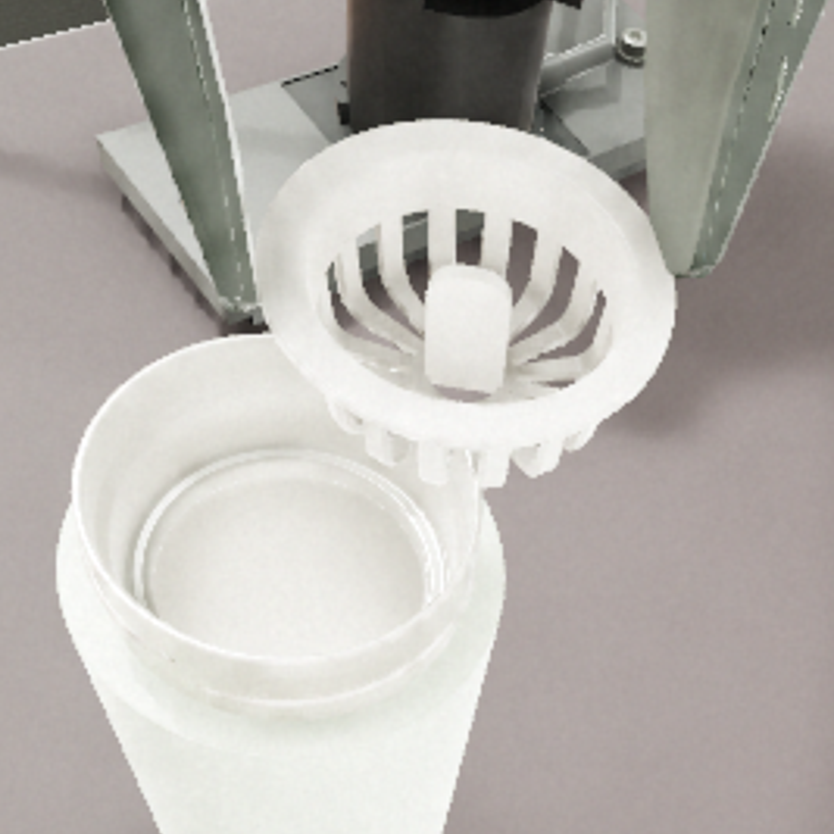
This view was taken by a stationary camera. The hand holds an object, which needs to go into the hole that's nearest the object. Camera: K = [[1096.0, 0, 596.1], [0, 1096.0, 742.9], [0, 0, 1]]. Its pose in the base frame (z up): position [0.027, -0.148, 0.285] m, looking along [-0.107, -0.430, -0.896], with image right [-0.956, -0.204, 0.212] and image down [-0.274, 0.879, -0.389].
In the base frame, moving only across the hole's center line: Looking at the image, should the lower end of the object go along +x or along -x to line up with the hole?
+x

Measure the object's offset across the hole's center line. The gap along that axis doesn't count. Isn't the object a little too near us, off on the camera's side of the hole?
No

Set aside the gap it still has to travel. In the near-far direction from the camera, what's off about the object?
It's too far from the camera.

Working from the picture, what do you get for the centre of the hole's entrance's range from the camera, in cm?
14.8 cm

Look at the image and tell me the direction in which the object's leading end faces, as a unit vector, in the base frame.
[-0.05, -0.03, -1.00]

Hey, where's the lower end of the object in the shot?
[463, 383]

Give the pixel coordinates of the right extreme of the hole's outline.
[475, 503]

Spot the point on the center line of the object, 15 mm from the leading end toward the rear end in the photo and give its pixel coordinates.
[470, 284]

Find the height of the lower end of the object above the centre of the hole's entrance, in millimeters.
19.8 mm

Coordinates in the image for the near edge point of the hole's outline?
[272, 655]

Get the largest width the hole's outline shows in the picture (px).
392 px

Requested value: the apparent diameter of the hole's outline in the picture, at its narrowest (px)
312 px

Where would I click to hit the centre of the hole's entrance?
[285, 487]

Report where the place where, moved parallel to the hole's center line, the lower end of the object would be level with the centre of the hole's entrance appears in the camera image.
[448, 485]

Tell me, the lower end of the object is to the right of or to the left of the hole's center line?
right

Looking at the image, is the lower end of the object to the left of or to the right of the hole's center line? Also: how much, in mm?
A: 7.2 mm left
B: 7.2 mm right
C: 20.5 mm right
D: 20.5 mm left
C

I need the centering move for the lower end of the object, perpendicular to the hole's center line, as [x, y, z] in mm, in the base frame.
[19.2, 7.6, 0.0]

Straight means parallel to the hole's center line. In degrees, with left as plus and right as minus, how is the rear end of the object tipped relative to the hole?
+3°

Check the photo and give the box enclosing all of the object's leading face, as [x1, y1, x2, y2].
[328, 280, 594, 494]

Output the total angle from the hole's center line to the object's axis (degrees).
3°
